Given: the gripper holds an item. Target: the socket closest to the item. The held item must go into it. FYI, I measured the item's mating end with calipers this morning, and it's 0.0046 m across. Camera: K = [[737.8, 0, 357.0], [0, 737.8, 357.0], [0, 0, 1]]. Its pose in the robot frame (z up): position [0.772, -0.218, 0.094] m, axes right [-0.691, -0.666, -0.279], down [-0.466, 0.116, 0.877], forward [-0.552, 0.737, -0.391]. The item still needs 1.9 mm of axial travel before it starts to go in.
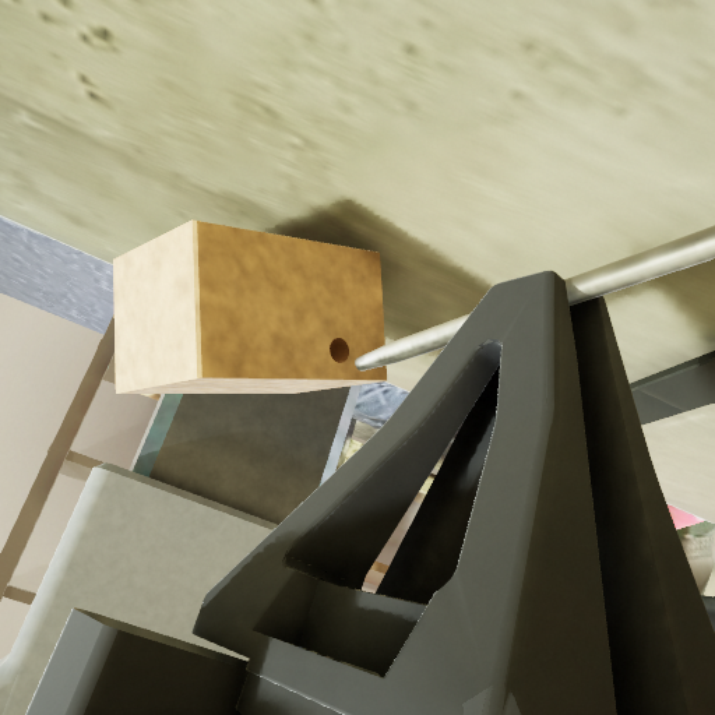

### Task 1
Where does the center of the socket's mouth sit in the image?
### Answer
[339, 350]

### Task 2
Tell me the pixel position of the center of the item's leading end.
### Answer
[360, 364]

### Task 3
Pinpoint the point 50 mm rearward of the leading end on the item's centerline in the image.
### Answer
[540, 301]

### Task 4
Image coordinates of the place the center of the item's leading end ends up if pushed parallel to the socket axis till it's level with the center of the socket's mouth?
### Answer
[355, 365]

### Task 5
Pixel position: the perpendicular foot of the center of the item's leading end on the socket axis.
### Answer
[345, 349]

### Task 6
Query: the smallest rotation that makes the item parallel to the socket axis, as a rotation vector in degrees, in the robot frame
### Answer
[-5, 0, -4]

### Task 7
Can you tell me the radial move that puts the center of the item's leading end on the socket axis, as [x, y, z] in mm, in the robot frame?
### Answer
[5.4, 0.0, -0.9]

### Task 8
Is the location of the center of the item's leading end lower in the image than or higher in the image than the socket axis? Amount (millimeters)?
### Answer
Lower, 3.9 mm

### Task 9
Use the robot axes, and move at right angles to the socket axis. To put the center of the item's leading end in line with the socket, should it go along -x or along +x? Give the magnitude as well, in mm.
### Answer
+x, 5.4 mm

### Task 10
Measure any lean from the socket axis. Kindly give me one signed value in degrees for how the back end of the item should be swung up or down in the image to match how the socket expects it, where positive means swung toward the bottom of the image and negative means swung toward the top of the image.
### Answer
+7°

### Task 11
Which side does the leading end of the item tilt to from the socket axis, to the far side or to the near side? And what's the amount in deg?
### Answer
Far side, 1°

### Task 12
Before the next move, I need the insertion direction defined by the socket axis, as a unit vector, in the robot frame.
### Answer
[0.00, 1.00, 0.00]

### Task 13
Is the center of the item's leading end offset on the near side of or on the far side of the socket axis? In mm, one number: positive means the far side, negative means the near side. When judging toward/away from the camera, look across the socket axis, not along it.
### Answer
3.9

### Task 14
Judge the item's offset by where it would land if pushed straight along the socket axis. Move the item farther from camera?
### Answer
No
